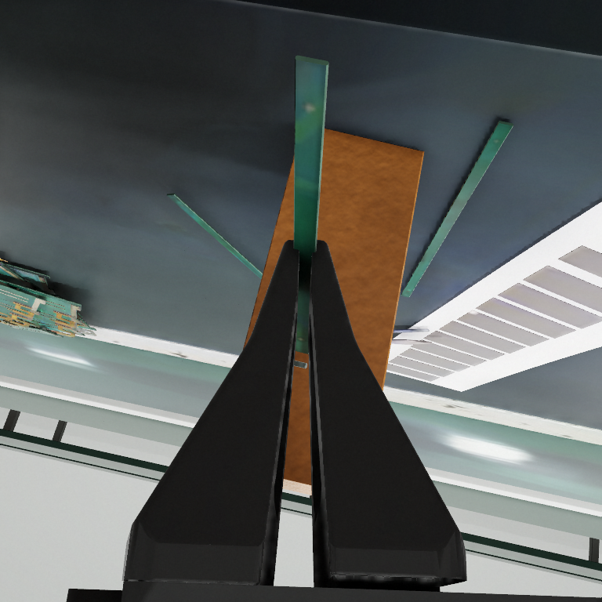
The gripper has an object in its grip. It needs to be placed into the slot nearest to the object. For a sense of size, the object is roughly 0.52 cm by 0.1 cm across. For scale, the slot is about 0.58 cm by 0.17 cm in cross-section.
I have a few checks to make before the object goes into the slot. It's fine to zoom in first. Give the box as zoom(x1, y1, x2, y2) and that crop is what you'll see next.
zoom(250, 290, 350, 390)
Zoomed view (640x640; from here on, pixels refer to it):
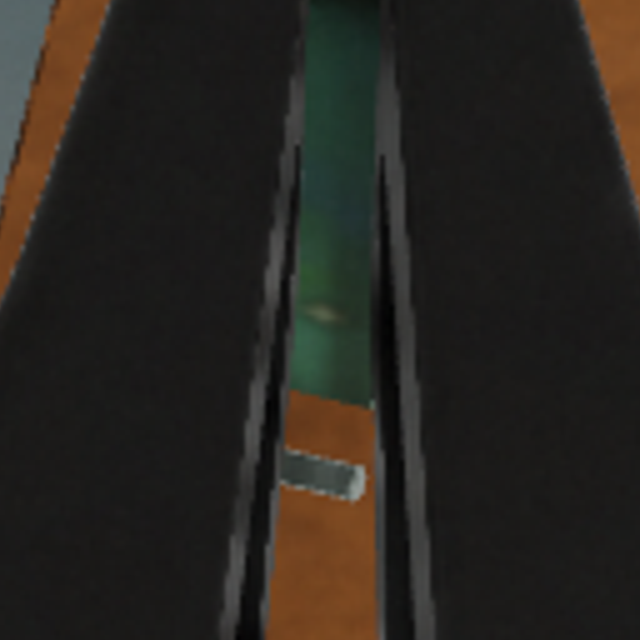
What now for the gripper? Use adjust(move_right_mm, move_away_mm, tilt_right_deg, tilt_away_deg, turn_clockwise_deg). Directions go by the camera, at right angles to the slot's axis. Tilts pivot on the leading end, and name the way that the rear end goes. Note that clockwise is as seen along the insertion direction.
adjust(0.1, 0.1, 6, -7, -3)
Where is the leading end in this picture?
(326, 388)
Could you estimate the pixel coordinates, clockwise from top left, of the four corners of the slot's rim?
(251, 443), (361, 468), (354, 499), (244, 473)
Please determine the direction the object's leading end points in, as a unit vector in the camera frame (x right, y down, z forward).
[-0.01, 0.47, 0.88]
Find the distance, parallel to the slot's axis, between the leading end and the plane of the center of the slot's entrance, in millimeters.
16.1 mm
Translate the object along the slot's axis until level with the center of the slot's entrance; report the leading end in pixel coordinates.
(300, 472)
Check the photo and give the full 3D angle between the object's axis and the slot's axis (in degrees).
8.9
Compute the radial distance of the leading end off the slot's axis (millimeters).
0.2
